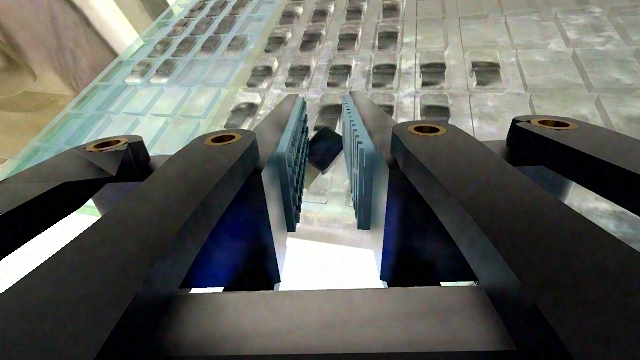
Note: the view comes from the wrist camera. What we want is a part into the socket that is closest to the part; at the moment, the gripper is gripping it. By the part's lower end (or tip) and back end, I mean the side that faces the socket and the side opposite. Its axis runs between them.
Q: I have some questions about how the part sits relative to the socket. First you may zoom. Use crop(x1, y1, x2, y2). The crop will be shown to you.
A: crop(260, 100, 390, 230)
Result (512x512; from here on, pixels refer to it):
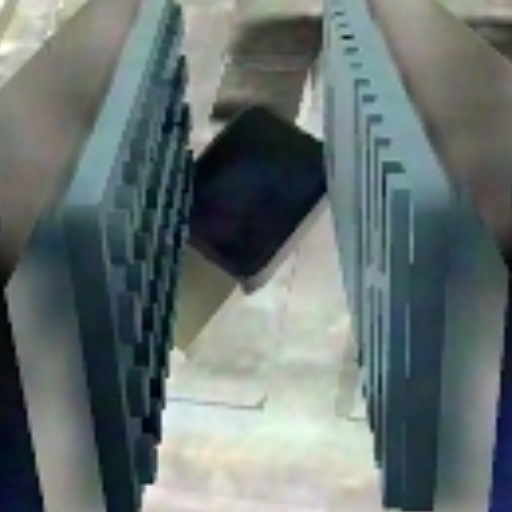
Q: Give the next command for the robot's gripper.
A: Tilt the part's back end 2 degrees left and 15 degrees farther from the camera, pivoting on its lower end. Turn it 28 degrees counterclockwise, as seen from its back end. Move the part 3 mm left. Then push it straight in.
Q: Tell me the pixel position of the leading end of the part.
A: (226, 242)
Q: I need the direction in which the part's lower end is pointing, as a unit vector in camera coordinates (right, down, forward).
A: [0.06, 0.32, 0.95]
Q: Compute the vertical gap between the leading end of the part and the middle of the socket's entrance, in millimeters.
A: 6 mm
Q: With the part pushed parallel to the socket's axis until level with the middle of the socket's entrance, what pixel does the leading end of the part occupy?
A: (234, 271)
